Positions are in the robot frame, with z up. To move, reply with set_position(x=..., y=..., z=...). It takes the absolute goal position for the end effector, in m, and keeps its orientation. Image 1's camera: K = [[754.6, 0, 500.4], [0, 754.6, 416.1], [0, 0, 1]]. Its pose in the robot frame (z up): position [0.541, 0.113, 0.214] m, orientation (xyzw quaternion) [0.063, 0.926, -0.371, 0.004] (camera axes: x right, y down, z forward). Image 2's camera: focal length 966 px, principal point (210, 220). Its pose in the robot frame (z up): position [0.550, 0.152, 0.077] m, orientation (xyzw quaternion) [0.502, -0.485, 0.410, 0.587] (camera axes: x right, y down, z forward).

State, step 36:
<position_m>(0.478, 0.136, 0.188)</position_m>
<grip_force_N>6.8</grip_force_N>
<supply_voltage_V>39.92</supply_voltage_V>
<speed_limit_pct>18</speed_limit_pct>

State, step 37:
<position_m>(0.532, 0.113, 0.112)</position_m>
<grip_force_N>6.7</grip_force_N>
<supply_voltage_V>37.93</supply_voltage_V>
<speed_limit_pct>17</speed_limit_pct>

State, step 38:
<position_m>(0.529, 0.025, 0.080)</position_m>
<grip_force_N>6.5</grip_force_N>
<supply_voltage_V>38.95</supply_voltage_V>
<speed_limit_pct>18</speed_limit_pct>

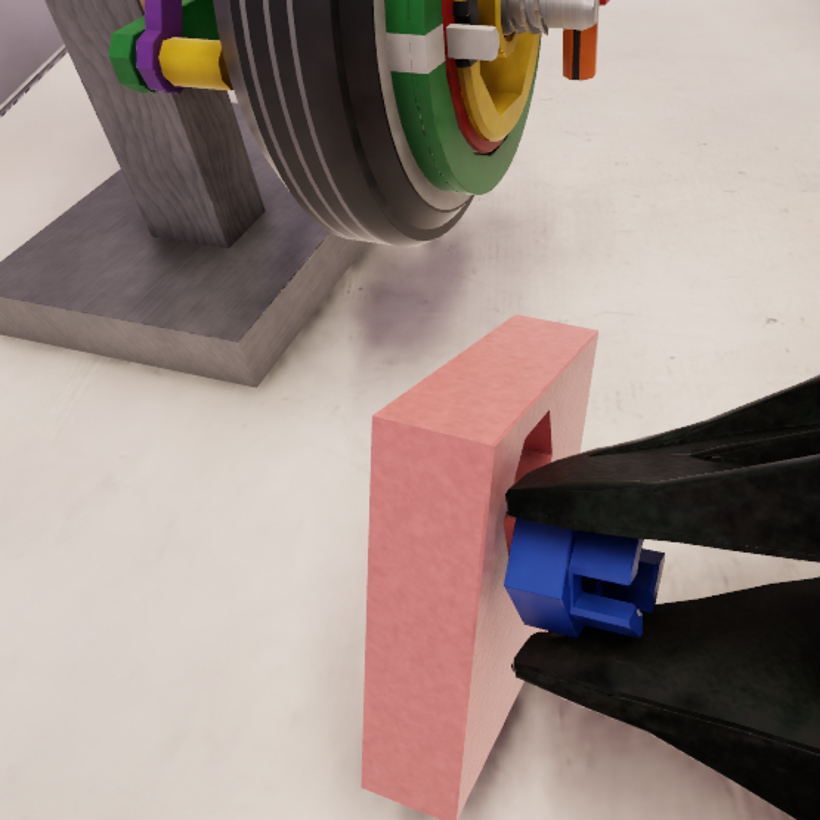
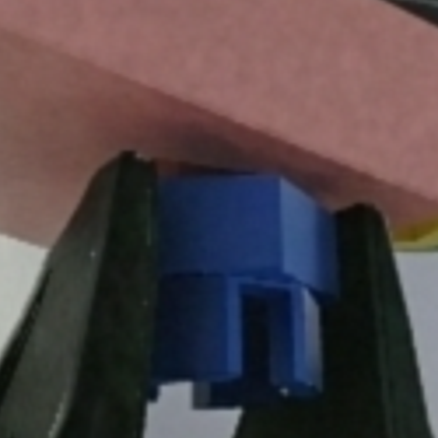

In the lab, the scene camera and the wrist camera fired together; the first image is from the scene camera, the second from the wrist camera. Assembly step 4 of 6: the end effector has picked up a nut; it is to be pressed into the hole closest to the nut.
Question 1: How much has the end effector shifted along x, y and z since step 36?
(0.051, -0.111, -0.108)
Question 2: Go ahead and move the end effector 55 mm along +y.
set_position(x=0.529, y=0.080, z=0.080)
